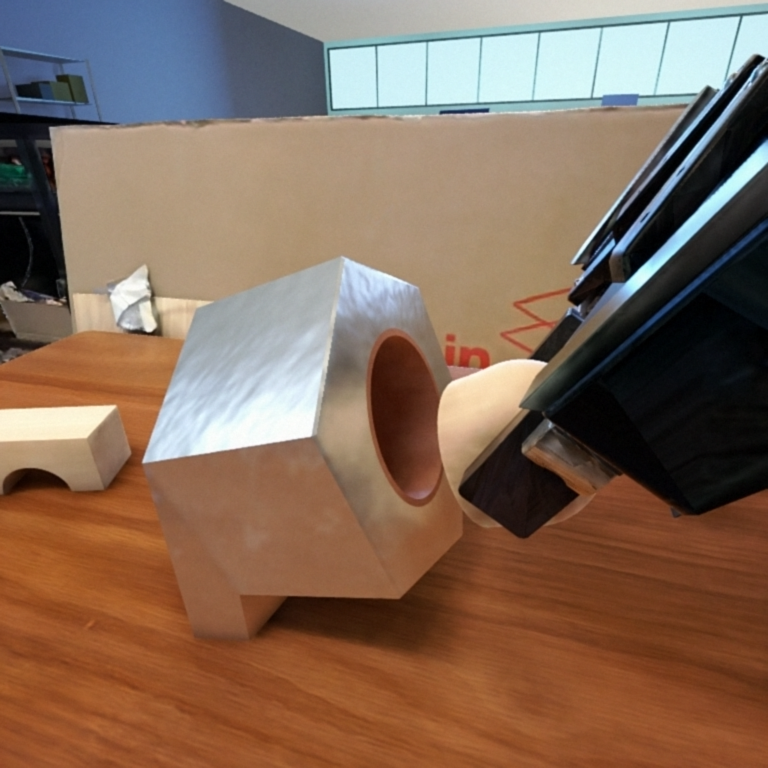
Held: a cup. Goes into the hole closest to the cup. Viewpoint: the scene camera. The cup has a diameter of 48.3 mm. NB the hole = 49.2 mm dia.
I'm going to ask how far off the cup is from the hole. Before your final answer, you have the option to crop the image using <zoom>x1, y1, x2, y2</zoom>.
<zoom>200, 220, 600, 620</zoom>
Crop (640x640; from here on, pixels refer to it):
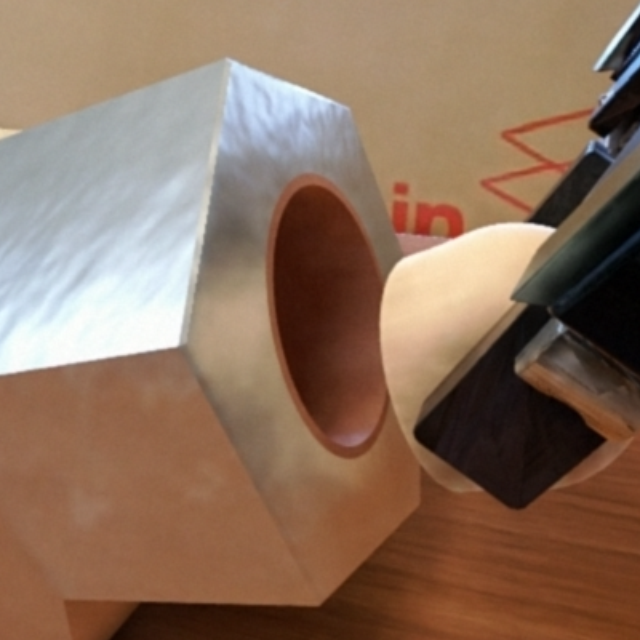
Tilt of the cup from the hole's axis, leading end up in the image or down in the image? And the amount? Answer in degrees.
down, 5 degrees
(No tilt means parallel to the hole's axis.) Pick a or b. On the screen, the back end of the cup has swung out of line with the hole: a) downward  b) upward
b
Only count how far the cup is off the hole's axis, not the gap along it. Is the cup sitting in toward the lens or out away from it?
out
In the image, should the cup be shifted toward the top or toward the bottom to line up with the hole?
Toward the top
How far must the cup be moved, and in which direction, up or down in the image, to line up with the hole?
13.6 mm up
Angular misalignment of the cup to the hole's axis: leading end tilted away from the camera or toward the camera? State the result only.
away
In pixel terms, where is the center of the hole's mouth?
(338, 312)
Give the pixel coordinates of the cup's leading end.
(440, 370)
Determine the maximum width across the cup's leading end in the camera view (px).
240 px
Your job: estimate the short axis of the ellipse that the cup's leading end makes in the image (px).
101 px
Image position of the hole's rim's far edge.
(385, 310)
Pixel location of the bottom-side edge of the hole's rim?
(358, 444)
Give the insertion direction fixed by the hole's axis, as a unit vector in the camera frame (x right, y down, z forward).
[-0.88, 0.18, 0.45]
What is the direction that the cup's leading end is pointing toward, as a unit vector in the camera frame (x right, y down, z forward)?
[-0.80, 0.26, 0.55]
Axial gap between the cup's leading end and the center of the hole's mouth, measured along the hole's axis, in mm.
13.1 mm
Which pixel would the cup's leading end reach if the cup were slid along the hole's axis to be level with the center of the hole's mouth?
(378, 377)
